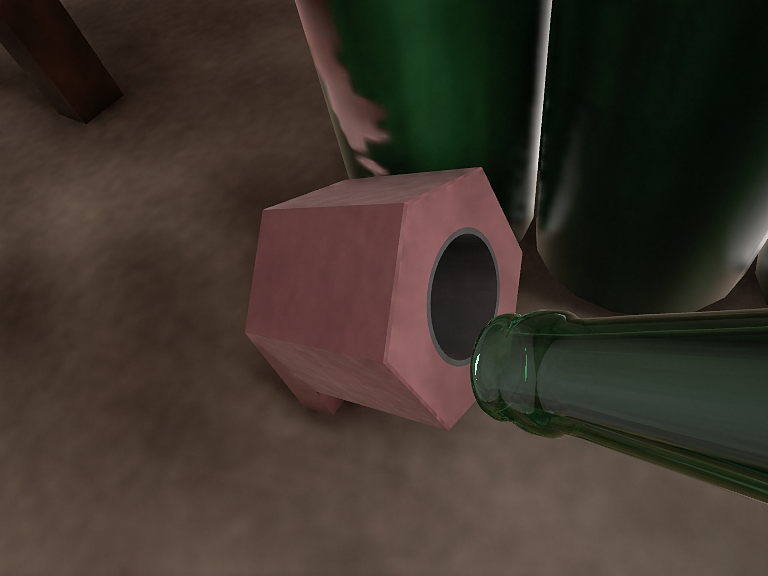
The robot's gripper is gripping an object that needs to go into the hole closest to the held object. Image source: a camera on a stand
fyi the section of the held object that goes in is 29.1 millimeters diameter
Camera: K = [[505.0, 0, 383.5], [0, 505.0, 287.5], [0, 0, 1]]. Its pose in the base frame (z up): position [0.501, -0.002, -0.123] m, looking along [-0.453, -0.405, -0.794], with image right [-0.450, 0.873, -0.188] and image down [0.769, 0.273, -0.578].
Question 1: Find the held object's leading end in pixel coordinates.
(499,365)
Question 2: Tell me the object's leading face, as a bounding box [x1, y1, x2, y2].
[466, 313, 528, 417]
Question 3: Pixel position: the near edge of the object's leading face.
(467,363)
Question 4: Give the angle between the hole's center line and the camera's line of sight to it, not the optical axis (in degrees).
59°
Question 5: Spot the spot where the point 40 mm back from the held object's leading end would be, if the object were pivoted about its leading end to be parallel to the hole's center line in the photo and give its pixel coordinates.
(681,398)
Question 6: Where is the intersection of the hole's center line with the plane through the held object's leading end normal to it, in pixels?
(480,298)
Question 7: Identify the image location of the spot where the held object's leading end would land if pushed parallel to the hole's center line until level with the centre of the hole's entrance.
(486,363)
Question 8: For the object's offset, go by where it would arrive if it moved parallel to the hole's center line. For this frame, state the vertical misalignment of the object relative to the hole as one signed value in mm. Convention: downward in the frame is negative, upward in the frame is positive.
-15 mm
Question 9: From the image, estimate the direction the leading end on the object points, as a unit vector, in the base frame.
[-0.04, -0.89, -0.46]
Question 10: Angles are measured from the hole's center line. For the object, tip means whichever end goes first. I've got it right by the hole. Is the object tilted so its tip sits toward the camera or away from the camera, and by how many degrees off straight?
Tip away from the camera, 8°
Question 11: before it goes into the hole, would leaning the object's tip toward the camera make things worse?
no
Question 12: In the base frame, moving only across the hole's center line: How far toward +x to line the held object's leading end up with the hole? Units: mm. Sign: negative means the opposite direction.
-6
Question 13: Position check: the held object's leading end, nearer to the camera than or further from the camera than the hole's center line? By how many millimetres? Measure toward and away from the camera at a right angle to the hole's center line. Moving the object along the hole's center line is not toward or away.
further, 14 mm
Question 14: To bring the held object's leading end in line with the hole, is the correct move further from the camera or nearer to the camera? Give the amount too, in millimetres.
nearer, 14 mm
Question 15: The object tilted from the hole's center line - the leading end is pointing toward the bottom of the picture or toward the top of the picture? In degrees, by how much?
down, 2°
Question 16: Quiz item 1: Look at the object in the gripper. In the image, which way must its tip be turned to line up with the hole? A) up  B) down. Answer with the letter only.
A
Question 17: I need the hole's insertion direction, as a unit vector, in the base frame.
[0.00, -0.95, -0.33]
